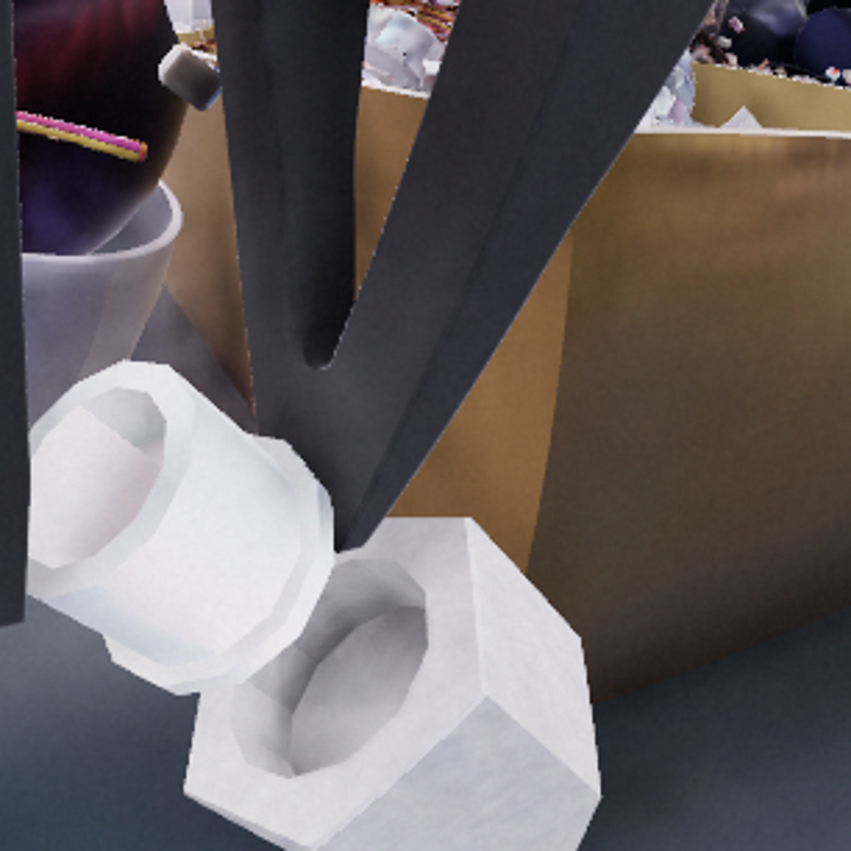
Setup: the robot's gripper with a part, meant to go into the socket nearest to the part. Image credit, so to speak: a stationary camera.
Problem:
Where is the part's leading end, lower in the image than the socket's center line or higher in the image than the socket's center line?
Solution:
Higher

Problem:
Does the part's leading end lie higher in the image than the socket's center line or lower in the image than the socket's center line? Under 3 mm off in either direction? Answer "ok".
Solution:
ok

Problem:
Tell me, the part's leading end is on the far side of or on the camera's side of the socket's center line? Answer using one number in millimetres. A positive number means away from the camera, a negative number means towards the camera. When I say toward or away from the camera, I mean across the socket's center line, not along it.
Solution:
-1.7

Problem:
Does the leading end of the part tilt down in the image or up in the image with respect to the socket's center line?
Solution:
Up

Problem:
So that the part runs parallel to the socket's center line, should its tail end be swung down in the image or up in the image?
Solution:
Up

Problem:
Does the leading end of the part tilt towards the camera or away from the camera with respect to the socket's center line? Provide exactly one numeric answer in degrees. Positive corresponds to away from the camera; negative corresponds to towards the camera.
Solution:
+15

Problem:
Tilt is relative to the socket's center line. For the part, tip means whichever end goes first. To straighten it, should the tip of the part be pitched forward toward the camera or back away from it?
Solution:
The tip should be pitched forward toward the camera.

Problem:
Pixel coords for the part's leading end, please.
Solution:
(216, 564)

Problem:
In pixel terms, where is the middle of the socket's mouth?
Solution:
(323, 663)

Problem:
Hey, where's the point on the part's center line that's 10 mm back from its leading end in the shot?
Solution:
(145, 515)

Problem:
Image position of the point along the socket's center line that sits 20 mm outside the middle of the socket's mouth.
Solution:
(187, 558)

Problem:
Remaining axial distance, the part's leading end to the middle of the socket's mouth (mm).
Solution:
18.3 mm

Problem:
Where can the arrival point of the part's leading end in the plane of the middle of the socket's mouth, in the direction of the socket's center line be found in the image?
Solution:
(339, 660)

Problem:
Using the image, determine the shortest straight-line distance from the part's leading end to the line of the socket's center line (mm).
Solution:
2.0
